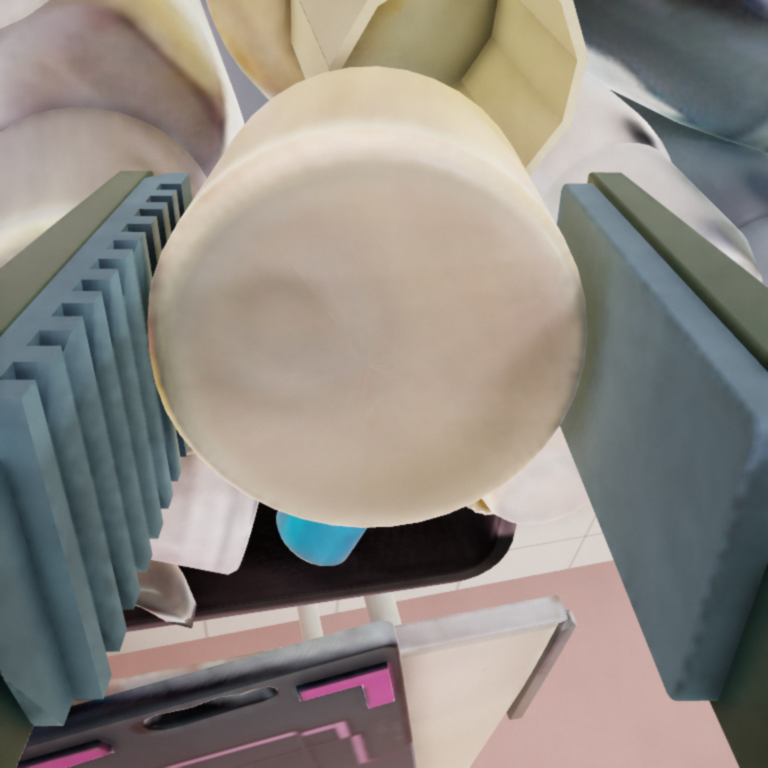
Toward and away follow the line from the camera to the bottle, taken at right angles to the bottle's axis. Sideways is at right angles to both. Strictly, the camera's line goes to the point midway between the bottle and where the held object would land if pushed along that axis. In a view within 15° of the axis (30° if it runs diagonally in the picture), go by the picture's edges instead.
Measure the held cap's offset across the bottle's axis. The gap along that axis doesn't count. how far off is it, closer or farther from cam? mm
farther, 4 mm
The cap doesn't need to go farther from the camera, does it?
No, it doesn't.
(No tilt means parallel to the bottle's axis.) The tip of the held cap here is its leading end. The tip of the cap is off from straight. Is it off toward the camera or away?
away
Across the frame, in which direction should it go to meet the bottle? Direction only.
right
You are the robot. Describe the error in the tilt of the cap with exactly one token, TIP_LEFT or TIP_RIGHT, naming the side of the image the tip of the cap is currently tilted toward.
TIP_RIGHT
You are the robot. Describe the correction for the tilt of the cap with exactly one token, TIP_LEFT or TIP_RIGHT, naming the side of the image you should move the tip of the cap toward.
TIP_LEFT
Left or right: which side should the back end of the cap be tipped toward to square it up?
Right
